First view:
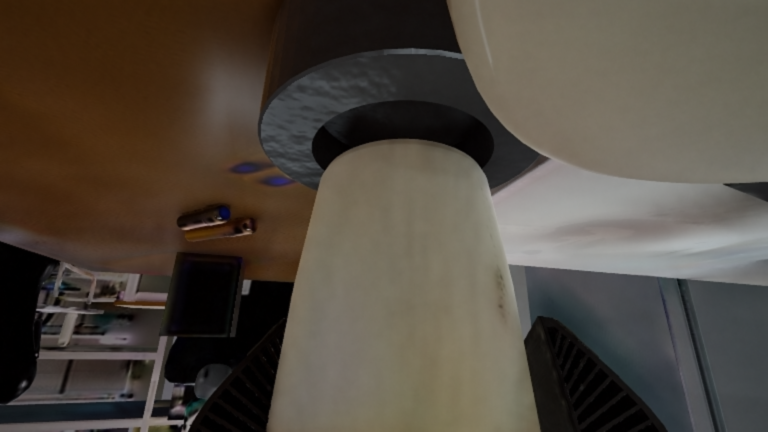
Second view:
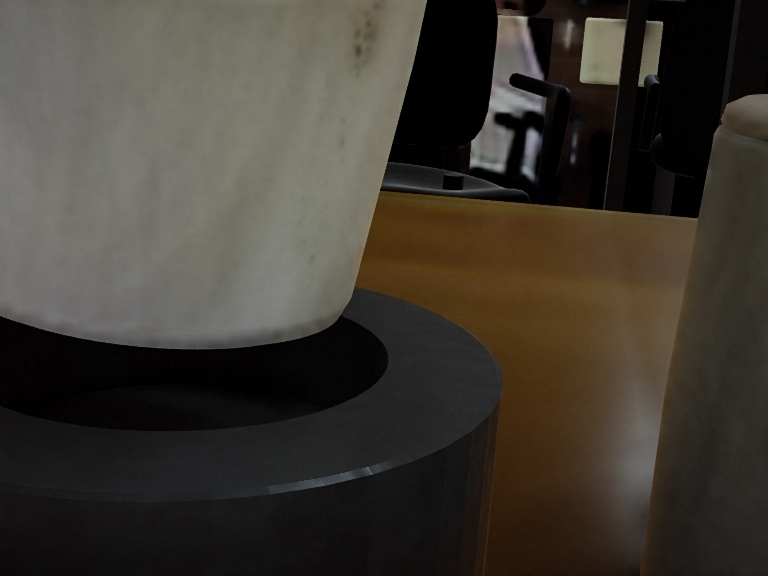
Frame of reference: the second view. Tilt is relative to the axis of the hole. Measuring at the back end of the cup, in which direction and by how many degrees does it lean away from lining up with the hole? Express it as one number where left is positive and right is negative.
-5°
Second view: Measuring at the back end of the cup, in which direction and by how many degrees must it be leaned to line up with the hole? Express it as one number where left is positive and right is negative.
+5°
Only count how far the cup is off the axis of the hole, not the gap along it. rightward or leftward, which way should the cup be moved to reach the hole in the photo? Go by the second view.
rightward
